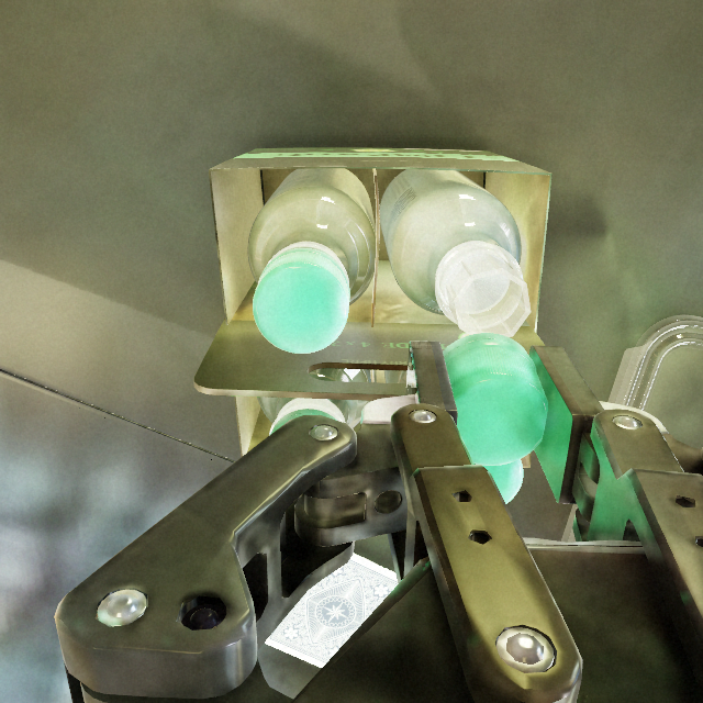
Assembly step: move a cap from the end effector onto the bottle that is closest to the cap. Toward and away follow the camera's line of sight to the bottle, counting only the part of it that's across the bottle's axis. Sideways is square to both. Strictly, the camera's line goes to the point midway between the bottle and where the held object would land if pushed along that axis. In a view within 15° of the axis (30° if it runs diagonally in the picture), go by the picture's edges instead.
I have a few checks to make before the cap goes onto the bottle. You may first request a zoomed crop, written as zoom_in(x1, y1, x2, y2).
zoom_in(330, 200, 590, 460)
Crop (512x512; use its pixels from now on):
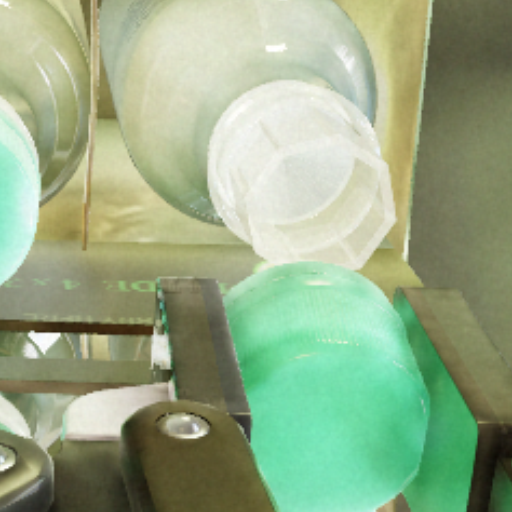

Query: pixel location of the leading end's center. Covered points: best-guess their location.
[299, 346]

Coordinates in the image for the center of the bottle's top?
[320, 209]

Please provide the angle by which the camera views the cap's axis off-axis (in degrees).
33°

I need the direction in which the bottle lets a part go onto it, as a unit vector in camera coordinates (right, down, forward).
[0.00, -0.36, 0.93]

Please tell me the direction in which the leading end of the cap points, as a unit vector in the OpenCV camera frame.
[0.03, -0.50, 0.87]

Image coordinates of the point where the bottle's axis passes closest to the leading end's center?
[345, 245]

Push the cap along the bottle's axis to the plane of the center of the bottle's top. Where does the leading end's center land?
[279, 303]

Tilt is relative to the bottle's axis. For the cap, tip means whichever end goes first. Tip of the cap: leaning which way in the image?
Right

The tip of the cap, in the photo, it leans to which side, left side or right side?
right

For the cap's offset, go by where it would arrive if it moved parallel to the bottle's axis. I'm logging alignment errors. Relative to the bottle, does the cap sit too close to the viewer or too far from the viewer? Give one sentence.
It sits too far from the viewer.

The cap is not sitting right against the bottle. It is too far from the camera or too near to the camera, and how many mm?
Too far from the camera, by 9.2 mm.

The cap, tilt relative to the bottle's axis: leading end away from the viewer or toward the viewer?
toward

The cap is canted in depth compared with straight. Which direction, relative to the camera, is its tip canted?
Toward the camera
